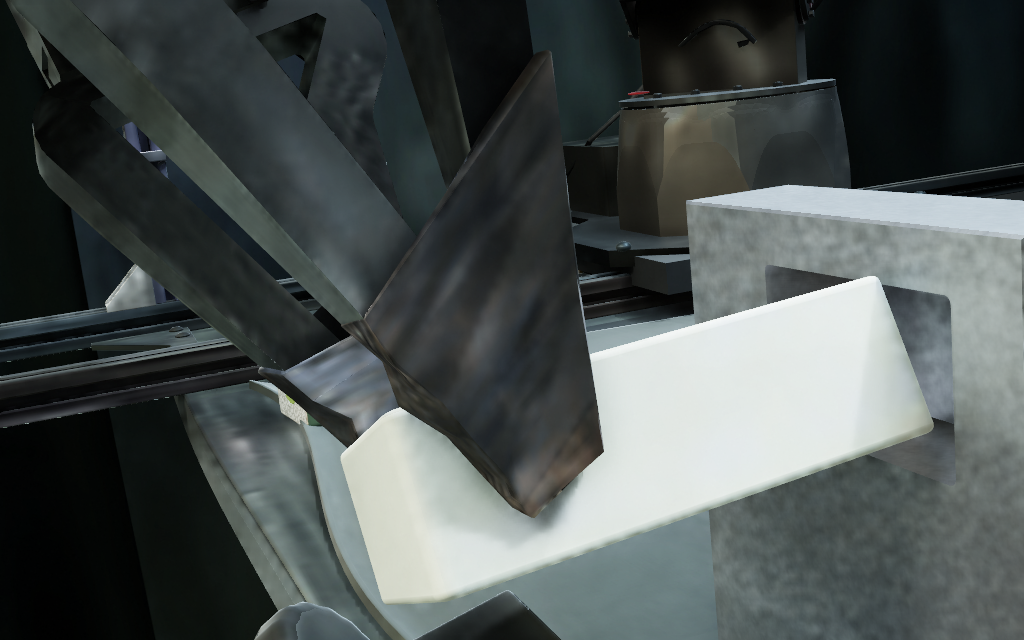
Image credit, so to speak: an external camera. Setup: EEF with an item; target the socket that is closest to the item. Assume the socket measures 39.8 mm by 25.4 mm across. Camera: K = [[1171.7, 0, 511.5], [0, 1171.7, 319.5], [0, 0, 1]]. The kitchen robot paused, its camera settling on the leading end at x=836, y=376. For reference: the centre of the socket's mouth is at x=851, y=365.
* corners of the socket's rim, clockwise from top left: x=764, y=263, x=950, y=296, x=956, y=488, x=774, y=419
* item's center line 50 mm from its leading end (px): x=526, y=474
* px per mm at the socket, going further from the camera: 4.3
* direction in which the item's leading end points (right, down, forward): [0.90, -0.23, 0.38]
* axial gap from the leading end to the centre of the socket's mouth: 1.5 mm
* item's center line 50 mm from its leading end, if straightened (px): x=519, y=450
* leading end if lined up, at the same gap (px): x=842, y=367
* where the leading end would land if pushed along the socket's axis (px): x=844, y=374
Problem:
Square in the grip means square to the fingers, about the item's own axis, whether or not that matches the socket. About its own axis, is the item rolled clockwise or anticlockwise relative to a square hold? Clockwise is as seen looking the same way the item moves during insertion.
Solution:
anticlockwise
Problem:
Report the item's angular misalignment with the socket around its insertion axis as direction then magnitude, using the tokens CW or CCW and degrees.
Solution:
CCW 23.1
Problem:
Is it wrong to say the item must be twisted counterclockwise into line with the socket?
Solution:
Yes
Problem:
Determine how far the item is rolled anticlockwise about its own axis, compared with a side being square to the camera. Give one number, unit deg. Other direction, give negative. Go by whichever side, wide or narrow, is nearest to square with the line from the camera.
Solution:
+1.3
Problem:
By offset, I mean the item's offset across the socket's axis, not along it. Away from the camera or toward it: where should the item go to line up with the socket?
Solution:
Toward it
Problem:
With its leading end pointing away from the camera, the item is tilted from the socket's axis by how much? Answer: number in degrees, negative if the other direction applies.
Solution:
+0.3
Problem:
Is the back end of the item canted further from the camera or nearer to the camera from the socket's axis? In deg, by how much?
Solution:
nearer, 0.3°
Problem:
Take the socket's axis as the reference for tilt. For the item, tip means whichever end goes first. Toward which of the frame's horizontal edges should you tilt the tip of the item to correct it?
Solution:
Toward the bottom edge
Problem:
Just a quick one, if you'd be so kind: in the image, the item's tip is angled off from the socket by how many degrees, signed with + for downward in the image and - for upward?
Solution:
-3.6°
